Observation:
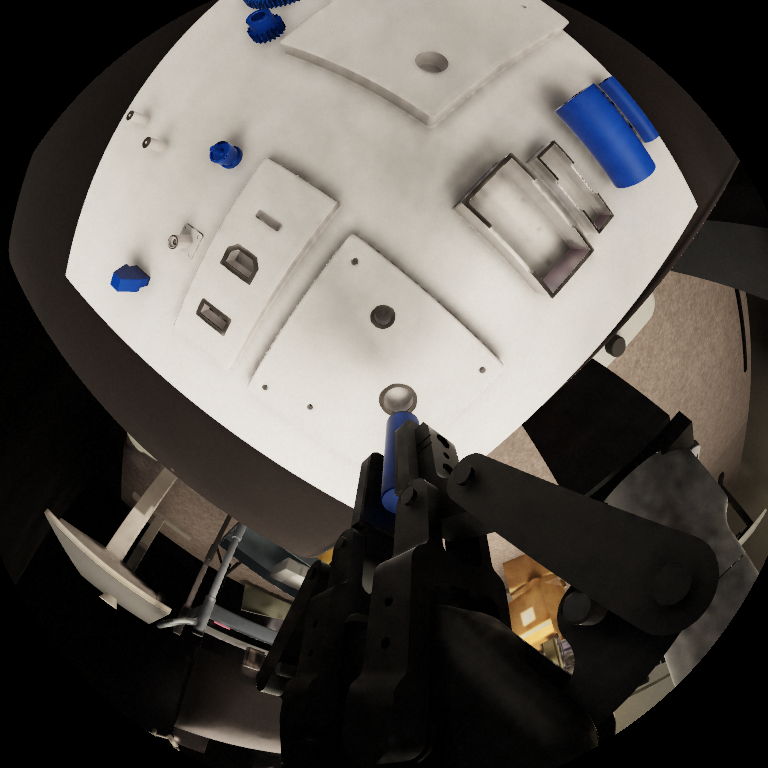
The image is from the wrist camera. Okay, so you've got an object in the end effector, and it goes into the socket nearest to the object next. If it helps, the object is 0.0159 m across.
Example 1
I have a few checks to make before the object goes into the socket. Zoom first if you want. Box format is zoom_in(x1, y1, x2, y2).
zoom_in(350, 360, 450, 460)
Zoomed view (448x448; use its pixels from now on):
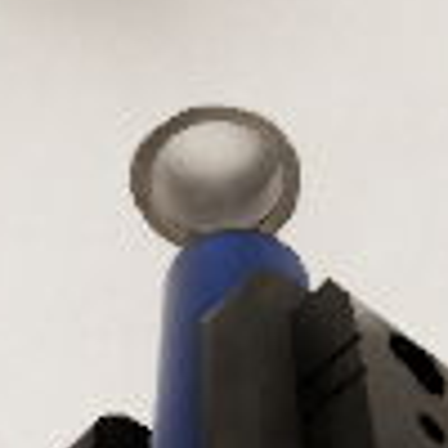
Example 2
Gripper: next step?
Move the object 2 mm to the left and 2 mm further from the camera. Then slide it straight in.
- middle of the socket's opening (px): (217, 182)
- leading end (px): (236, 288)
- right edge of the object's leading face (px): (310, 286)
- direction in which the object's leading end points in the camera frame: [0.05, -0.44, 0.90]
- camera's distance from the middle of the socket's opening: 16.6 cm
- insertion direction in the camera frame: [0.03, -0.43, 0.90]
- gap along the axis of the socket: 28 mm
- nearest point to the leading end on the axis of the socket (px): (221, 306)
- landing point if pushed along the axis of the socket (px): (230, 165)
